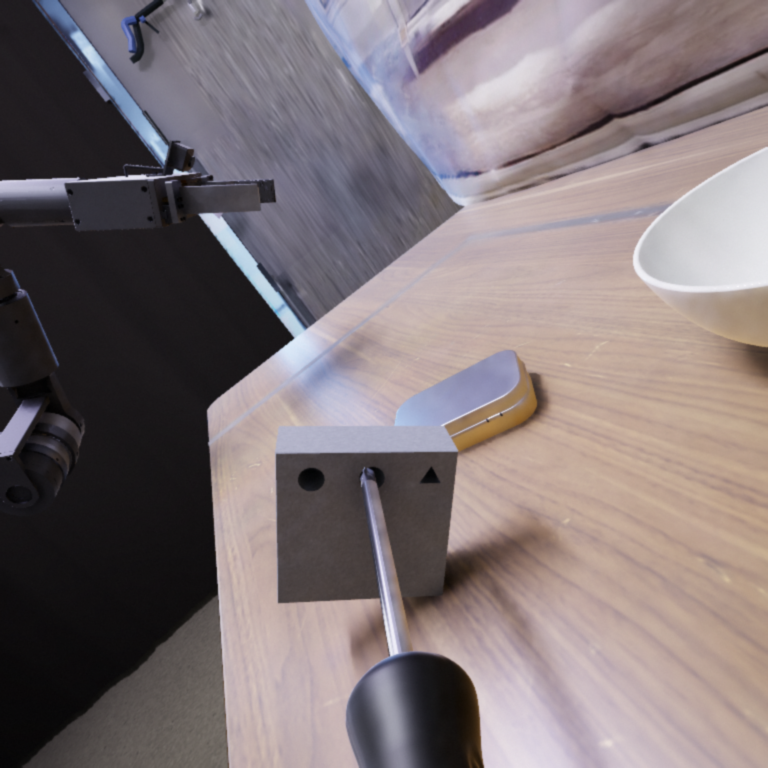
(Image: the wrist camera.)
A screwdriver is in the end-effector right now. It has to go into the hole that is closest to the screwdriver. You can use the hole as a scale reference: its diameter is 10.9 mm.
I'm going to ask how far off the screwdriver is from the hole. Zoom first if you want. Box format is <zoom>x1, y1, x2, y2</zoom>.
<zoom>310, 430, 410, 530</zoom>
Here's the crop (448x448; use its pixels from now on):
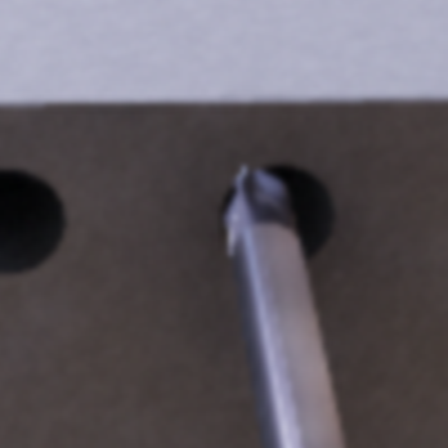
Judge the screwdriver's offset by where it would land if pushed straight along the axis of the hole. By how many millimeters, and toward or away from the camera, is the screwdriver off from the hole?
7.7 mm toward the camera.
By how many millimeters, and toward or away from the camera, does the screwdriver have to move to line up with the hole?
7.7 mm away from the camera.
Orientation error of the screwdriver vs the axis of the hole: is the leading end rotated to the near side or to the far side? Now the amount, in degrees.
Far side, 0.6°
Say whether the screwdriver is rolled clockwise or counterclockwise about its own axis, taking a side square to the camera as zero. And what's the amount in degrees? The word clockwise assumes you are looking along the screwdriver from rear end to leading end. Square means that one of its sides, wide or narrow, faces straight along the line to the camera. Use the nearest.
Clockwise, 22.9°
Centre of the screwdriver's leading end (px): [251, 175]
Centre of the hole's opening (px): [276, 218]
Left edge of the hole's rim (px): [219, 230]
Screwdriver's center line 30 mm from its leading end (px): [284, 357]
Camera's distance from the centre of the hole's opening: 22.8 cm
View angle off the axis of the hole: 30.2°
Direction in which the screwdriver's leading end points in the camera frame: [-0.12, -0.33, 0.94]
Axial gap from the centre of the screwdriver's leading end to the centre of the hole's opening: 5.0 mm
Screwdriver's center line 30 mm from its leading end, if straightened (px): [287, 359]
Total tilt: 0.7°
